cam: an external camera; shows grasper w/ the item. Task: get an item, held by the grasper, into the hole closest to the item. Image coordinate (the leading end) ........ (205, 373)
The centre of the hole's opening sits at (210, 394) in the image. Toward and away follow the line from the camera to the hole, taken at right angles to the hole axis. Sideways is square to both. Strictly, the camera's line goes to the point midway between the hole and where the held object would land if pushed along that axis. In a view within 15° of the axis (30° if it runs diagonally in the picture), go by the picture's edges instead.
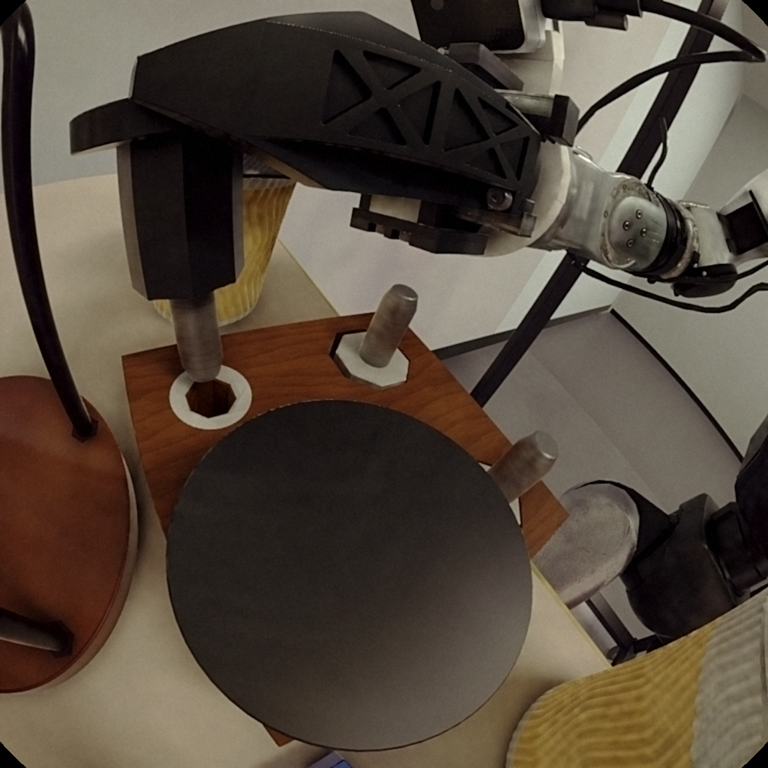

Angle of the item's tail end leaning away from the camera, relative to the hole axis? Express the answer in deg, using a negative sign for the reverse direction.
11
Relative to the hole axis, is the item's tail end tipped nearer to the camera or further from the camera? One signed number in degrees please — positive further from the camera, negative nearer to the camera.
11
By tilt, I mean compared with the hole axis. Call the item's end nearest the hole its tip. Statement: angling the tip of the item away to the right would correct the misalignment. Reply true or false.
false
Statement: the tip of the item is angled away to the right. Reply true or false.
true
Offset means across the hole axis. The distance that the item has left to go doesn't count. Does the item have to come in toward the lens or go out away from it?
in
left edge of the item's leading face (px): (188, 376)
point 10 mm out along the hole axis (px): (210, 364)
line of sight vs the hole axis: 40°
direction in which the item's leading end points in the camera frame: [-0.12, 0.79, 0.61]
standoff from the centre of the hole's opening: 3.9 mm
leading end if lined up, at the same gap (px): (210, 383)
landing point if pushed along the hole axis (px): (205, 384)
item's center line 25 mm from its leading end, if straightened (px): (206, 282)
